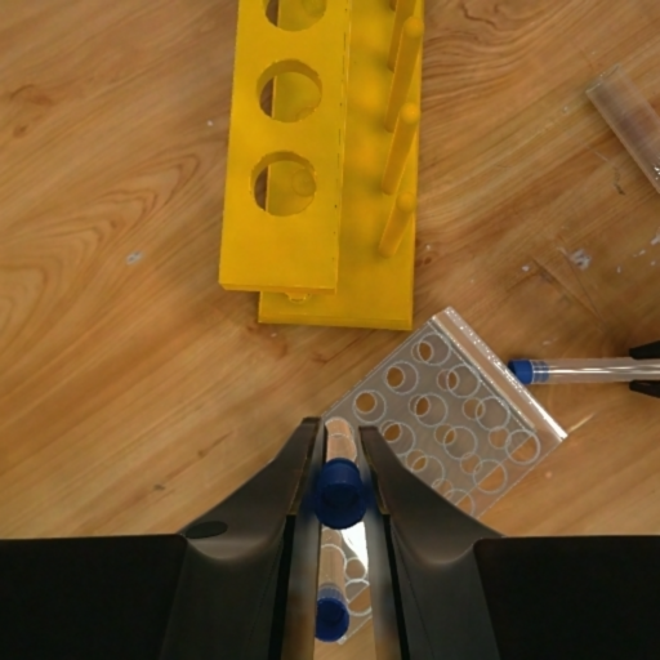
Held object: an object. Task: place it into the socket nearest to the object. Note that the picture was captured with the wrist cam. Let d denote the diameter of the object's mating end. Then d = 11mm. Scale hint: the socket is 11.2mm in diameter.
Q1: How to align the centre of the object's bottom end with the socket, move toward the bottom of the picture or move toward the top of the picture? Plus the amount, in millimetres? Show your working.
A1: Leading end at x=340, y=473, socket at x=338, y=451
Gap along the axis ≈ 26.5 mm
Pushed straight in, it lands at x=339, y=455
Its miss has a component of 4.1 px toward the bottom of the picture
Scale that way ≈ 3.04 px/mm
Offset = 4.1 / 3.04 = 1.3 mm
Answer: 1.3 mm up
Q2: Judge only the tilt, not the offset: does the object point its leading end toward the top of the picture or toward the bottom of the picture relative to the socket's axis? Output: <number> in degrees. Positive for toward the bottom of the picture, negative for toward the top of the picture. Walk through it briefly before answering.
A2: Leading end at x=340, y=473
10 mm back along its center line: x=339, y=492
If it were straight, that would be at x=340, y=481
The difference has a component of 10.9 px toward the bottom of the picture
At about 3.98 px/mm, that's 10.9 / 3.98 = 2.7 mm
Its rear end leans asin(2.7 / 10) = 16° that way, so its leading end points toward the top of the picture
Answer: -16
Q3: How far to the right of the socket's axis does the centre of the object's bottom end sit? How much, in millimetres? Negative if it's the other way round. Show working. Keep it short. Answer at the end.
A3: Leading end at x=340, y=473, socket at x=338, y=451
Gap along the axis ≈ 26.5 mm
Pushed straight in, it lands at x=339, y=455
Its miss has a component of 1.3 px to the right
Scale that way ≈ 2.99 px/mm
Offset = 1.3 / 2.99 = 0.4 mm
Answer: 0.4
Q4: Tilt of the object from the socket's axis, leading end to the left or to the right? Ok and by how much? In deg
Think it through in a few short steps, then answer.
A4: Leading end at x=340, y=473
10 mm back along its center line: x=339, y=492
If it were straight, that would be at x=340, y=481
The difference has a component of 0.4 px to the left
At about 3.89 px/mm, that's 0.4 / 3.89 = 0.1 mm
Its rear end leans asin(0.1 / 10) = 1° that way, so its leading end points to the right
Answer: 1° right
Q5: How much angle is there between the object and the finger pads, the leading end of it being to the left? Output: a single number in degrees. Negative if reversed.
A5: 0
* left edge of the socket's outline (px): x=321, y=451
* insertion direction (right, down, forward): [0.02, 0.08, 1.00]
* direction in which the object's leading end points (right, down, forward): [0.03, -0.19, 0.98]
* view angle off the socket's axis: 10°
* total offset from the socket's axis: 1.4 mm
